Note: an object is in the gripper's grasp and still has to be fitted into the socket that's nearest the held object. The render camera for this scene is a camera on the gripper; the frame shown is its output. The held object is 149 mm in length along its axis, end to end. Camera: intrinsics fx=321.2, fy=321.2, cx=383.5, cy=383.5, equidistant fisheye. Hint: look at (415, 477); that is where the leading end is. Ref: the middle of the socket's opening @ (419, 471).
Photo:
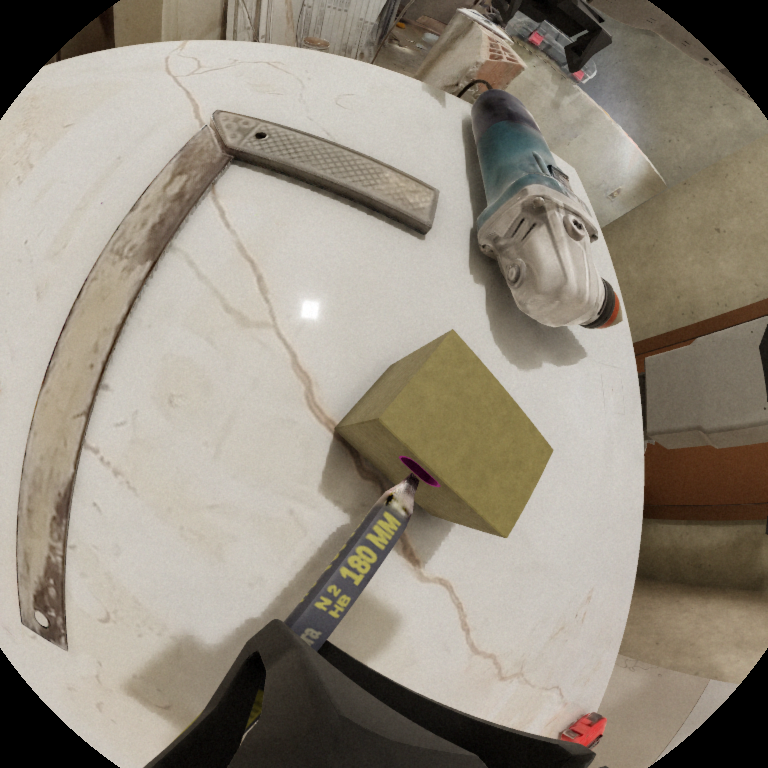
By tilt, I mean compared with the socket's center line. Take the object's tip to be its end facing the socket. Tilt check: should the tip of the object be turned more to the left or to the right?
right
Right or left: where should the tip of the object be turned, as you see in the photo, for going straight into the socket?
right
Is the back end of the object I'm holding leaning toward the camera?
Yes.
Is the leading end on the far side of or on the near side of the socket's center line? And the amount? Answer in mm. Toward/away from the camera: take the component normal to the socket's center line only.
4 mm to the far side
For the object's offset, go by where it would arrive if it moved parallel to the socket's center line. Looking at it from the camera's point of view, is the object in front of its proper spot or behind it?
behind
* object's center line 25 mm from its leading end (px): (378, 531)
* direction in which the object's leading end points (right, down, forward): [0.53, -0.57, 0.63]
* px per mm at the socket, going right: 2.8
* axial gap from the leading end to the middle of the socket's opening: 1 mm
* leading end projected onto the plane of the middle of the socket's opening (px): (417, 473)
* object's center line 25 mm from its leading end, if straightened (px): (372, 531)
